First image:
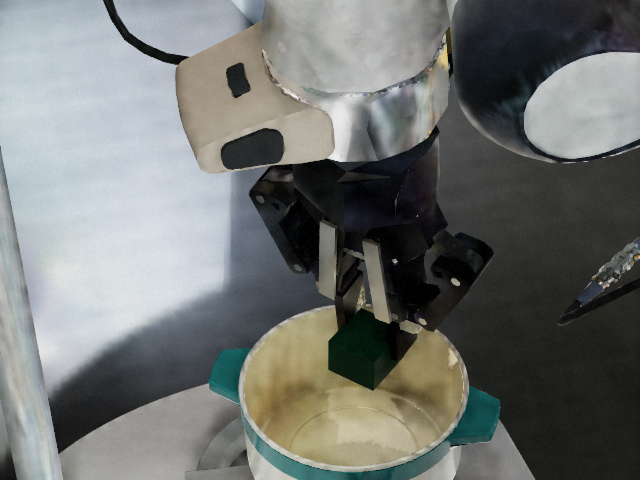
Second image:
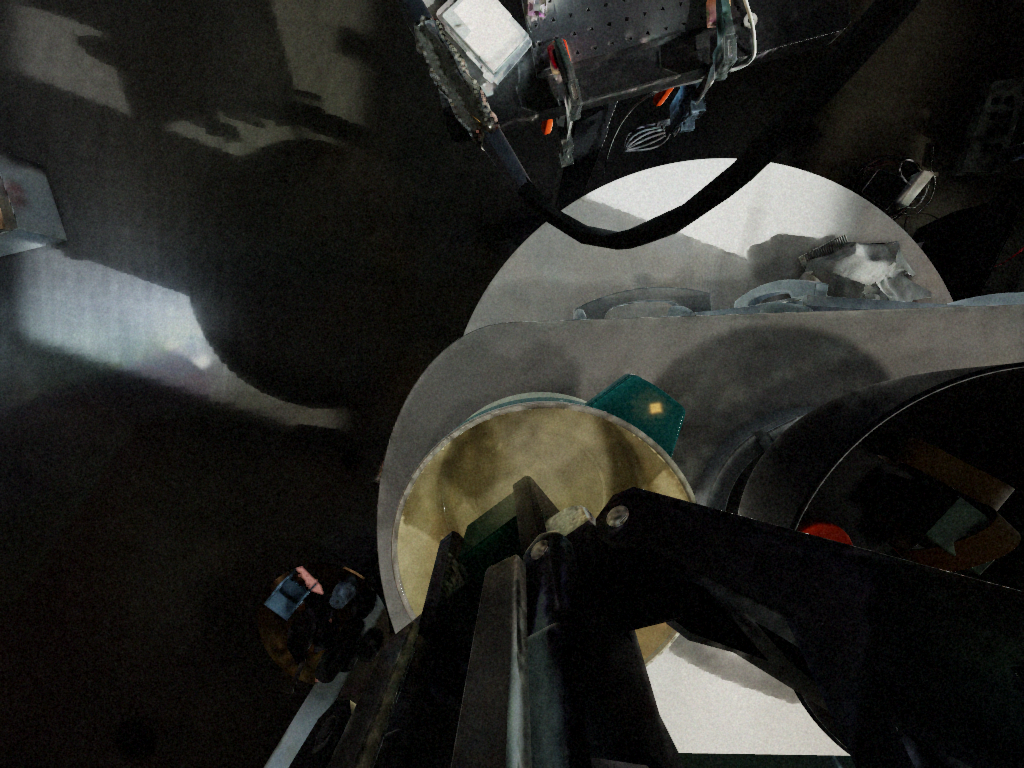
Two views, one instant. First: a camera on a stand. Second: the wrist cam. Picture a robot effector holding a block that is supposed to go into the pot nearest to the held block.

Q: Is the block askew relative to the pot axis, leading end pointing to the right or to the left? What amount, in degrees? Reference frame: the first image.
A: Left, 1°
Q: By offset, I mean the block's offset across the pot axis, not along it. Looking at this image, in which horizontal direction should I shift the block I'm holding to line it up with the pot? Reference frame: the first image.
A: To the left.
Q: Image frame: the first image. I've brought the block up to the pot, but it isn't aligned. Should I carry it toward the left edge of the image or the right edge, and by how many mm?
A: The left edge, 7 mm
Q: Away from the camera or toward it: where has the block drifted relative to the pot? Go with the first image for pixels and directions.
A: Away from it
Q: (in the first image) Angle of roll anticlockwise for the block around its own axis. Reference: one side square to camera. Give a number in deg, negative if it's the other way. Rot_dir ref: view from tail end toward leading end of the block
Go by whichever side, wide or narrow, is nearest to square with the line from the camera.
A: -32
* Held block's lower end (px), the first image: (366, 363)
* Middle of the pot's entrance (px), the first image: (353, 382)
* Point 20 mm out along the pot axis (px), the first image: (353, 356)
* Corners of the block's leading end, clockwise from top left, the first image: (359, 335), (404, 356), (373, 391), (327, 370)
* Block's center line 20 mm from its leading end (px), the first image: (366, 337)
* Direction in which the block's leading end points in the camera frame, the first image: [0.00, 0.74, 0.67]
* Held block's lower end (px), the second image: (522, 535)
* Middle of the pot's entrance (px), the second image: (546, 558)
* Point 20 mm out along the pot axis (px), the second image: (550, 594)
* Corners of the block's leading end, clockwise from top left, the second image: (466, 525), (526, 480), (578, 545), (517, 588)
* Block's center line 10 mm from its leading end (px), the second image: (522, 550)
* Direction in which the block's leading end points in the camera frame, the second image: [0.03, -0.10, 0.99]
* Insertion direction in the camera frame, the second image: [0.04, -0.11, 0.99]
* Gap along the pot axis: 2 mm
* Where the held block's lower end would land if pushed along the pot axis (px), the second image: (522, 532)
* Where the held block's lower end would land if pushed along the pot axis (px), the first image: (366, 366)
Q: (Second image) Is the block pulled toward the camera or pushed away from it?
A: pulled
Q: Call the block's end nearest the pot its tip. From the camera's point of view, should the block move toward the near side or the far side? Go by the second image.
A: Toward the far side.
